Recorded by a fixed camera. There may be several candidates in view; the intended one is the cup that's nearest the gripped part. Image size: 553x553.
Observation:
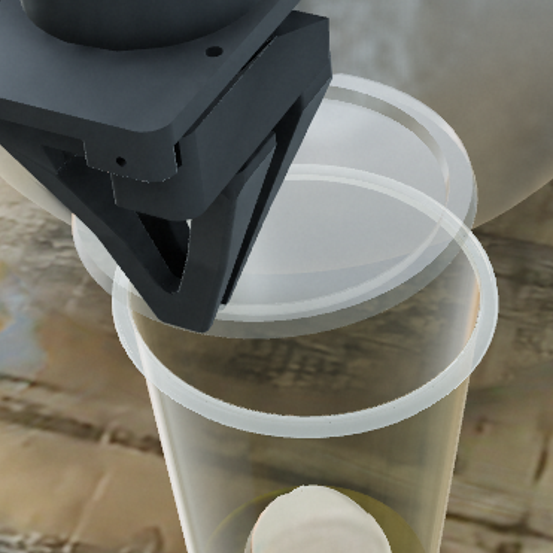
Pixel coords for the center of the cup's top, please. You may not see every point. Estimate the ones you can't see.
(305, 284)

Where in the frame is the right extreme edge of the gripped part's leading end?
(477, 189)

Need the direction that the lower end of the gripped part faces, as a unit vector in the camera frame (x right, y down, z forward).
[0.06, 0.77, 0.64]

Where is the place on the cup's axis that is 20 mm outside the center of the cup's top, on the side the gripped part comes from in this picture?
(306, 232)

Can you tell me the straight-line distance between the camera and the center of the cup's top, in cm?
54.4 cm

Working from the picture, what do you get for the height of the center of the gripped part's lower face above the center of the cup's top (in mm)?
22 mm

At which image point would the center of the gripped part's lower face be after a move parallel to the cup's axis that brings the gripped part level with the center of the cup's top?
(274, 259)

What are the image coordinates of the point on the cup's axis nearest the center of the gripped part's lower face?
(306, 225)

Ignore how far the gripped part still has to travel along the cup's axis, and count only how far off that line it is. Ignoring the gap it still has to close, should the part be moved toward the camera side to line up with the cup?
Yes

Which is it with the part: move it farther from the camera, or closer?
Move it closer to the camera, 11 mm.

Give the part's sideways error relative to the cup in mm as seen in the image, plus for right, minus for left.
-9 mm

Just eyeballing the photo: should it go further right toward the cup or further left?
It should go further right.

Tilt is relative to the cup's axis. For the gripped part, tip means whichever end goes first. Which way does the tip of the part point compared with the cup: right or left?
Right

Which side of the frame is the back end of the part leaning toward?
Left

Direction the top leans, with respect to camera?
Away from the camera.
